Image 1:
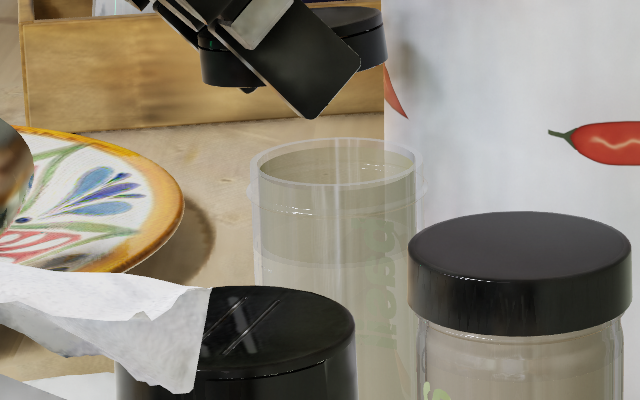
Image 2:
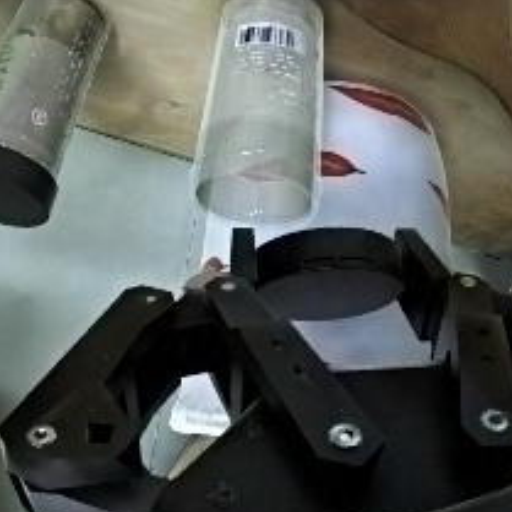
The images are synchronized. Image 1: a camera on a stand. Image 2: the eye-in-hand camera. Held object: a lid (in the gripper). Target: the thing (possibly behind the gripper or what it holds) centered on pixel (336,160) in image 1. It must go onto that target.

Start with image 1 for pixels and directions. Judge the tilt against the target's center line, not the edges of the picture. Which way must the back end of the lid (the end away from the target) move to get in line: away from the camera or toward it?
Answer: Toward it
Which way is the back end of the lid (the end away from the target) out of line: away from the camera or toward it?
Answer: Away from the camera
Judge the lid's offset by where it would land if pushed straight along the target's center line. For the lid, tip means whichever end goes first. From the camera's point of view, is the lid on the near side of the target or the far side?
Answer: The far side.
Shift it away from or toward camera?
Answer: Toward
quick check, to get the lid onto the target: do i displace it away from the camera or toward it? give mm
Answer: toward the camera, 23.6 mm
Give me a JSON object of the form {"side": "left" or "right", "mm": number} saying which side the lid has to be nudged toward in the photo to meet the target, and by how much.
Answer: {"side": "right", "mm": 10.2}
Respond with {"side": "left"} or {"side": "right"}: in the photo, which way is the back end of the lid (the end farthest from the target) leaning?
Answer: {"side": "left"}
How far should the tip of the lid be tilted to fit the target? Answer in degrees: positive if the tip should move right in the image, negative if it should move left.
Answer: -5°
